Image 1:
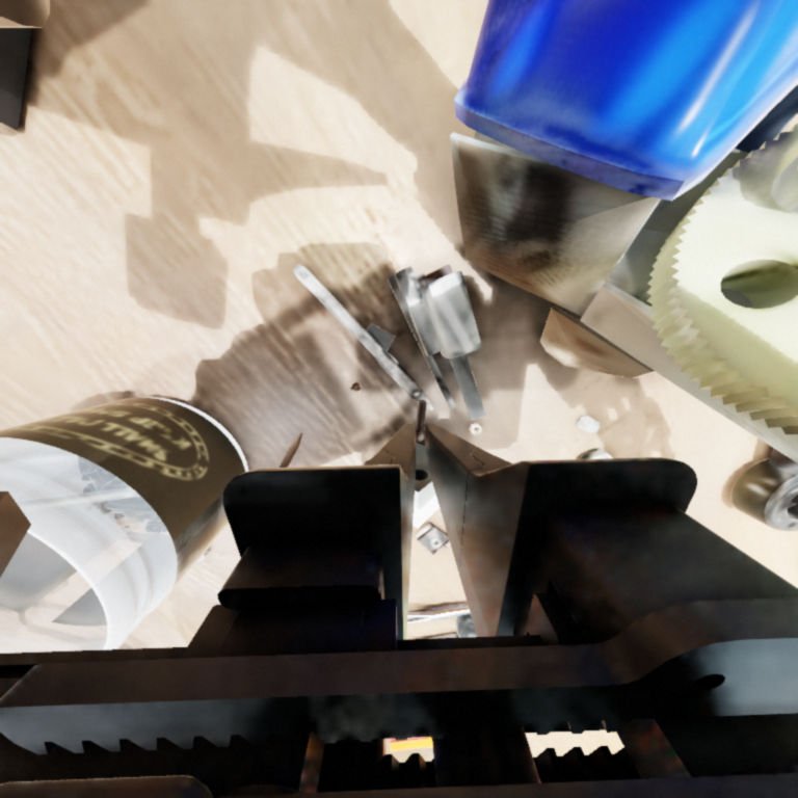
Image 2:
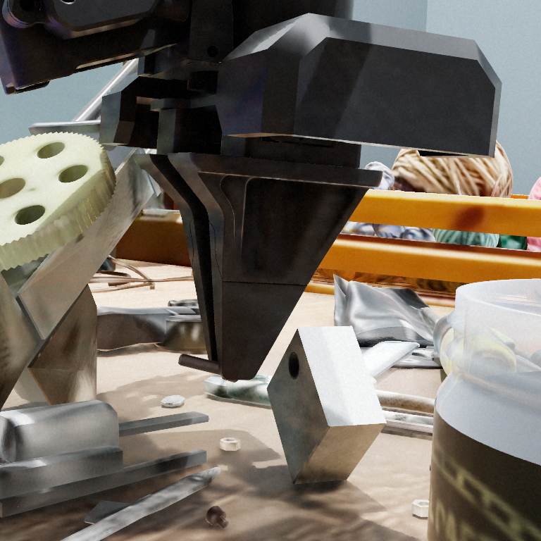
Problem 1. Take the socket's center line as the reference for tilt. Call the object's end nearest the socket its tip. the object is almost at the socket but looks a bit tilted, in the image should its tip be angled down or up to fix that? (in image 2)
its tip should be angled up.
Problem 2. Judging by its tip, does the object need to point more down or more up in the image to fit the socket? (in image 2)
up
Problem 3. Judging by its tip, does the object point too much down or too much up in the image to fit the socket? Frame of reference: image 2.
down
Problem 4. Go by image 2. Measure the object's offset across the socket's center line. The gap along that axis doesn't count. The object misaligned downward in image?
Yes
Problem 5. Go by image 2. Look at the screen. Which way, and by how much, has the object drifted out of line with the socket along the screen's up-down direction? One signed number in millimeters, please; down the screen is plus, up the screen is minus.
+1.7 mm
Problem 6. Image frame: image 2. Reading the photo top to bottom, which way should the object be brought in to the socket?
Toward the top
